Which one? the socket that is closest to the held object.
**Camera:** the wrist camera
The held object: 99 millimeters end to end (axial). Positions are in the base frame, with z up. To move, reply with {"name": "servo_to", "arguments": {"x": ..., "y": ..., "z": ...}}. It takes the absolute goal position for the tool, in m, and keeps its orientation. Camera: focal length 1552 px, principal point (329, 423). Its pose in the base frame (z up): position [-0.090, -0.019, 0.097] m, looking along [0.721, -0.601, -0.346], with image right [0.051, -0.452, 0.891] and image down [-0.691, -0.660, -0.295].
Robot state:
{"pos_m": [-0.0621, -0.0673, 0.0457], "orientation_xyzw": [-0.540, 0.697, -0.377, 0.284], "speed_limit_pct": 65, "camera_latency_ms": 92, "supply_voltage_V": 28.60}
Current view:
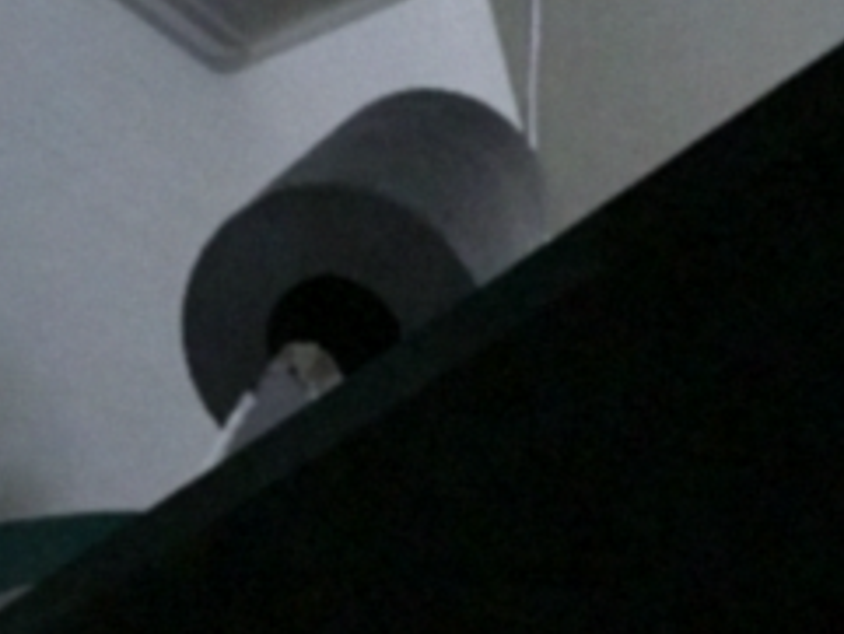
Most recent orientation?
[-0.540, 0.697, -0.377, 0.284]
